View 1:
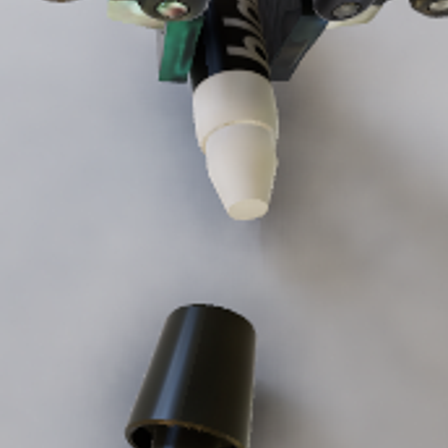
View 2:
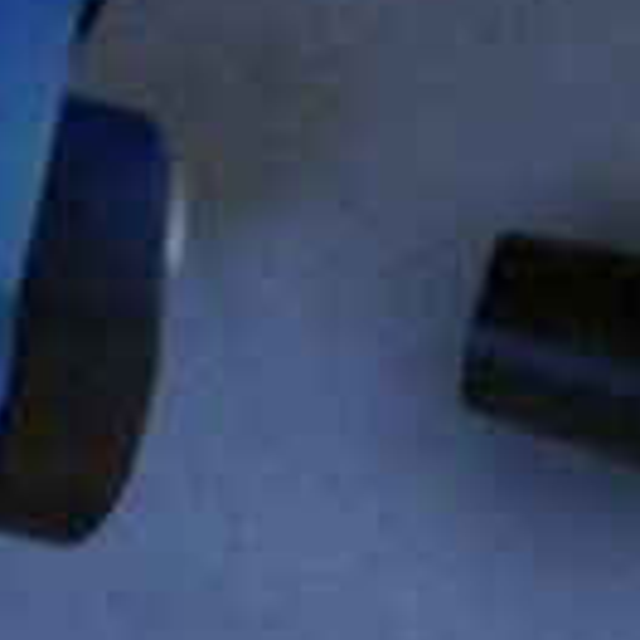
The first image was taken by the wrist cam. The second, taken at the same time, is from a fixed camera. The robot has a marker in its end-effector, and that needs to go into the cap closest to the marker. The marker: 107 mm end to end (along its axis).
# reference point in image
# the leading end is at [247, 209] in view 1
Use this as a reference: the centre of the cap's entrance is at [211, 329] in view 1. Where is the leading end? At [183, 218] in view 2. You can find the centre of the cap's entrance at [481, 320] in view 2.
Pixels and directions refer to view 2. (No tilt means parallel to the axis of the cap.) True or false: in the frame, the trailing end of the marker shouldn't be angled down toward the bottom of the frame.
True
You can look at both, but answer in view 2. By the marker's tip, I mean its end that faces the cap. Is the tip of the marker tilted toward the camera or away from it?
away
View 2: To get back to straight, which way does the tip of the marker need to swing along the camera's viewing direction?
Toward the camera
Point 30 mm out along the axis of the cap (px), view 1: [235, 201]
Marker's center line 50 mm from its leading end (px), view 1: [222, 28]
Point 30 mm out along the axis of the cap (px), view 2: [153, 240]
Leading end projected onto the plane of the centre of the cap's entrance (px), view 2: [489, 291]
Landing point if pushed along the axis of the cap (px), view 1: [226, 331]
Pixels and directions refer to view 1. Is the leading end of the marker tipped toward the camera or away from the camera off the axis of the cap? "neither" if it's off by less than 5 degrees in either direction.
Away
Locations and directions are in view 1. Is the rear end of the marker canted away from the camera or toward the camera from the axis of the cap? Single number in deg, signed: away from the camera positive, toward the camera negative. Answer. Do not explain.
-10
